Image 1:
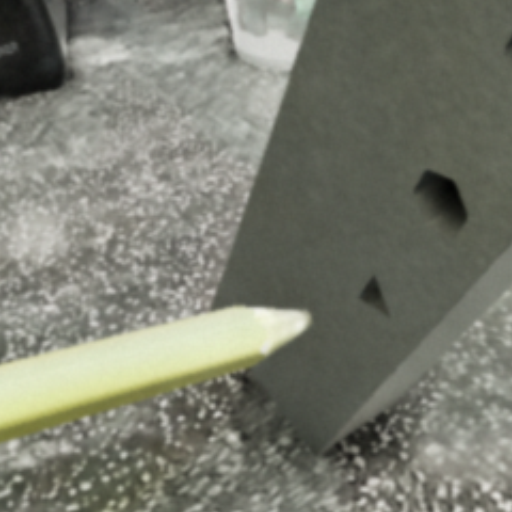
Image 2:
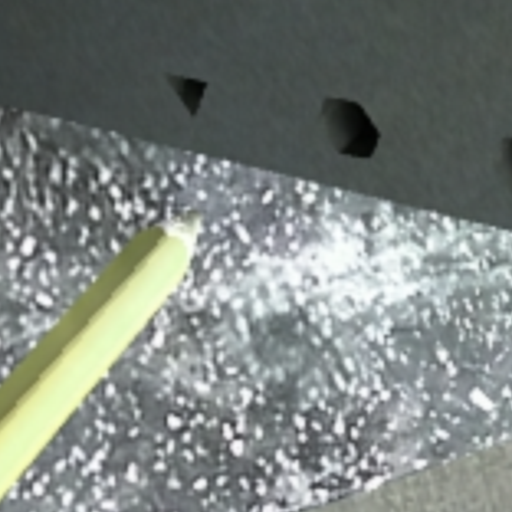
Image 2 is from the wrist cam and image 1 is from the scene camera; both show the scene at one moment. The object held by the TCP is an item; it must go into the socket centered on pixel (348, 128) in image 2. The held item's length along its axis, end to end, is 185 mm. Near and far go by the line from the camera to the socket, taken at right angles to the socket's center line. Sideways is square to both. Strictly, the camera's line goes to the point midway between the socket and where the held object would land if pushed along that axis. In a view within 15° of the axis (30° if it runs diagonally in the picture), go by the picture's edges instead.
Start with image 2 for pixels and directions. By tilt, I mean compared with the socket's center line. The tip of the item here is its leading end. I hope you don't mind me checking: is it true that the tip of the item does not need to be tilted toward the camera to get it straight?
No
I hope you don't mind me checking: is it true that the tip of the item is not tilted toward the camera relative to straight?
Yes
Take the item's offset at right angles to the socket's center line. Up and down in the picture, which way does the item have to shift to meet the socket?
Down
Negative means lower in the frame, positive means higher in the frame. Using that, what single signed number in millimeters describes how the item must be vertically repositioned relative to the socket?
-6.0 mm
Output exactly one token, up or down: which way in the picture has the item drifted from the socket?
up
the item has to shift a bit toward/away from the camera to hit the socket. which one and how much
toward, 8.6 mm
